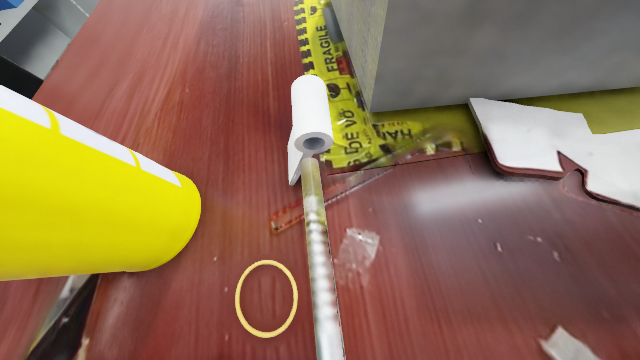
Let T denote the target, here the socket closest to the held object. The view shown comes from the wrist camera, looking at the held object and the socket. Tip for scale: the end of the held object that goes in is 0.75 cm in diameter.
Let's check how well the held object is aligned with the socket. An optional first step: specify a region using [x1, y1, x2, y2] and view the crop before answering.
[220, 120, 350, 250]
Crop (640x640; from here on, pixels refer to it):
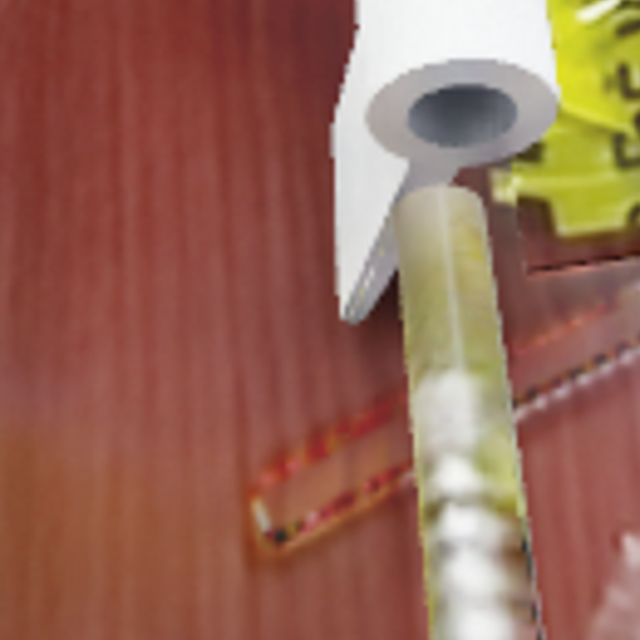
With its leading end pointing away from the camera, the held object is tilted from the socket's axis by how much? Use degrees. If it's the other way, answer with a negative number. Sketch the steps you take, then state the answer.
If it were straight, the held object would be seen about 62° from end-on
It's seen about 56° from end-on
Its back end leans 62 - 56 = 6° closer to the camera, so its leading end points farther from the camera
Final answer: 6
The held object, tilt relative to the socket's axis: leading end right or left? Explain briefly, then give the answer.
Leading end at x=438, y=211
20 mm back along its center line: x=466, y=441
If it were straight, that would be at x=458, y=450
The difference has a component of 9.1 px right
At about 13.7 px/mm, that's 9.1 / 13.7 = 0.7 mm
Its back end leans asin(0.7 / 20) = 2° that way, so its leading end points left
Final answer: left
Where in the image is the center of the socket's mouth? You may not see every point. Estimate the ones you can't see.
x=462, y=117
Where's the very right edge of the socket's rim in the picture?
x=518, y=112
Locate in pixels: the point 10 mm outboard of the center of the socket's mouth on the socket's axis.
x=472, y=220
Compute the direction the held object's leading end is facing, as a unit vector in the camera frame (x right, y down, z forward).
[-0.13, -0.87, 0.47]
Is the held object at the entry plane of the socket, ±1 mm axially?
no
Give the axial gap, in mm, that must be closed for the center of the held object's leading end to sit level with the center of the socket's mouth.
9.1 mm
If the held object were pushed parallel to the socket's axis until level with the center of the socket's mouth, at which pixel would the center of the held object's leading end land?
x=430, y=117
